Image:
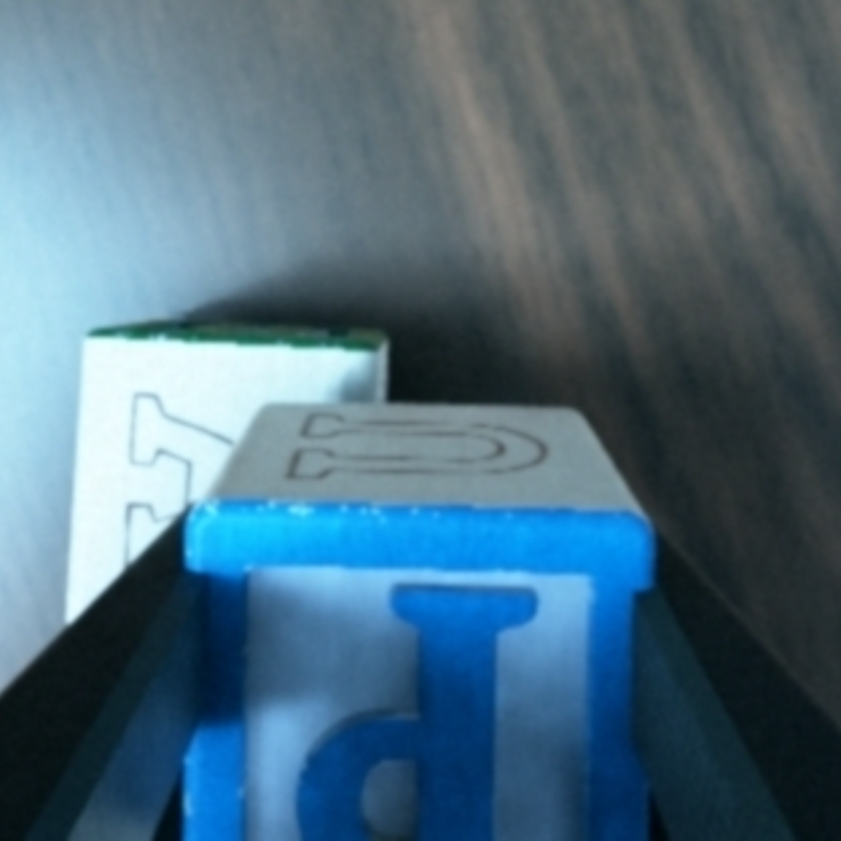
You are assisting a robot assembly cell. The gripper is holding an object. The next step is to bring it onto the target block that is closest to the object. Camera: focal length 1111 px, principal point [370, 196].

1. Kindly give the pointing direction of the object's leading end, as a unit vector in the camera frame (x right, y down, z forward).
[0.04, -0.04, 1.00]
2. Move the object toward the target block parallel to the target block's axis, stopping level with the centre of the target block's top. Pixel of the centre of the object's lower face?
[416, 546]
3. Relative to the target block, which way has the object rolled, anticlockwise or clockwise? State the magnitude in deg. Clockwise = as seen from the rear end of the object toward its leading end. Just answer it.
anticlockwise, 1 deg
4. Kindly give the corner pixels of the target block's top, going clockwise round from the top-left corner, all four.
[81, 328], [377, 341], [363, 656], [62, 637]
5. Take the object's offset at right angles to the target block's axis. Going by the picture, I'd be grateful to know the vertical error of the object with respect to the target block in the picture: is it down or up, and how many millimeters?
Down, 5.4 mm
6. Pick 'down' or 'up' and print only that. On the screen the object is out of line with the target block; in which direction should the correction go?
up
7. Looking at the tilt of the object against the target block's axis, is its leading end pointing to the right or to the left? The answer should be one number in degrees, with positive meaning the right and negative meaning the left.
0
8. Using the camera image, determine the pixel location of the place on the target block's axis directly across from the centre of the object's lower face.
[205, 504]
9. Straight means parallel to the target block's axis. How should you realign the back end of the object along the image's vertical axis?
Tilt it up
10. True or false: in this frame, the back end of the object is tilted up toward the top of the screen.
False
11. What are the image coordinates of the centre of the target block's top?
[220, 489]
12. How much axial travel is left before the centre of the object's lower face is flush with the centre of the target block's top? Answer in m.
Hard to tell from nearly end-on: roughly 0.0030 to 0.0150 m. A look from the side would settle it.
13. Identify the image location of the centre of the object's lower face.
[415, 566]
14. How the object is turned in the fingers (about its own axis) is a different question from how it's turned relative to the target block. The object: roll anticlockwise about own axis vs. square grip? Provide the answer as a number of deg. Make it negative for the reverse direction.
1
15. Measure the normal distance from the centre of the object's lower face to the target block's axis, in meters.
0.0203 m
